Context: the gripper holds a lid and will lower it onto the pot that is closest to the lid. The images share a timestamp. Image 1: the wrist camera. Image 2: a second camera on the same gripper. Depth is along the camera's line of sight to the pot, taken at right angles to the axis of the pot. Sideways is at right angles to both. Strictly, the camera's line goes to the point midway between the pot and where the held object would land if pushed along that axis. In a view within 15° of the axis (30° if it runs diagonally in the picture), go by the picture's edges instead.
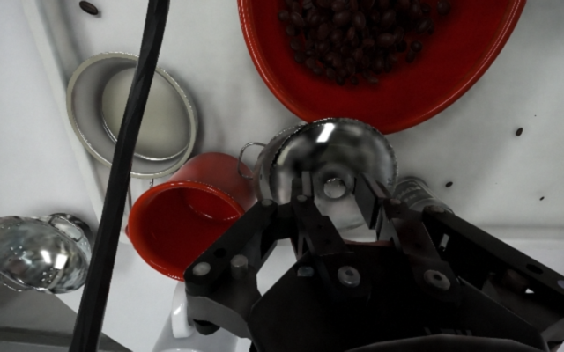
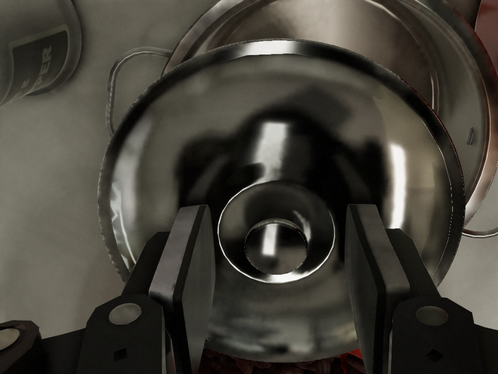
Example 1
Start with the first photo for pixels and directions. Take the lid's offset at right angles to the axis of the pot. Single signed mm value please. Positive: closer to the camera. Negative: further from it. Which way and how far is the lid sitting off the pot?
6.0
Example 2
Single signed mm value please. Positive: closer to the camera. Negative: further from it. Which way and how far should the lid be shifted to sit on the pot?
-6.0
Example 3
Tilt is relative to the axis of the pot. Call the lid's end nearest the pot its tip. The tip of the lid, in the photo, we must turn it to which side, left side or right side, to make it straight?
left
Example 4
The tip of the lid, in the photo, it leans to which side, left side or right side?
right
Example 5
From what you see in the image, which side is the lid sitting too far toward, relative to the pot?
The right
